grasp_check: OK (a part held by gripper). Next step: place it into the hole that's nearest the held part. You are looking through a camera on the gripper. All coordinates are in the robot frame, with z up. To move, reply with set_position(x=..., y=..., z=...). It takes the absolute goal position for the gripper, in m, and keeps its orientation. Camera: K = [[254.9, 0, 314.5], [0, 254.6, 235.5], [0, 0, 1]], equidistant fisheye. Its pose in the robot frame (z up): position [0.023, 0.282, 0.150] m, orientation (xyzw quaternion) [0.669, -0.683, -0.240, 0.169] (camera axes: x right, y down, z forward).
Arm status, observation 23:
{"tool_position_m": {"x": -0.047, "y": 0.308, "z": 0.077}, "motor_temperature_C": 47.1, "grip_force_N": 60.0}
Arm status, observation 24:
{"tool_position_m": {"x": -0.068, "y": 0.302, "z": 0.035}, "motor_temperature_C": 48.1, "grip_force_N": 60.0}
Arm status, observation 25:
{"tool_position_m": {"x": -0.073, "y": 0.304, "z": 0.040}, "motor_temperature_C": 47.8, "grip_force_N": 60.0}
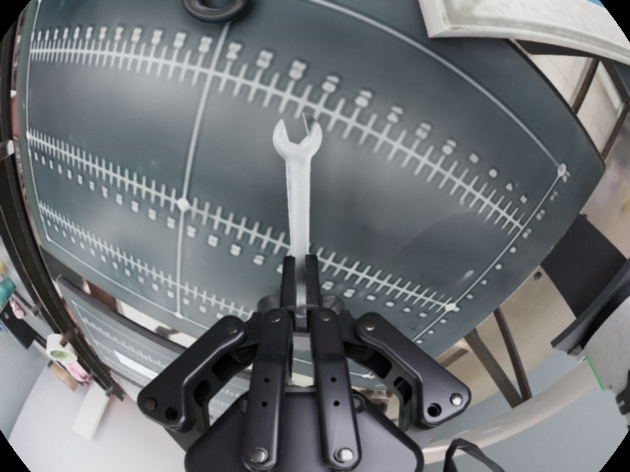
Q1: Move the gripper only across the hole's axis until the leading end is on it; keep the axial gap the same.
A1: set_position(x=-0.073, y=0.303, z=0.037)

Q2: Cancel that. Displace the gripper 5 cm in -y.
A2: set_position(x=-0.073, y=0.254, z=0.040)
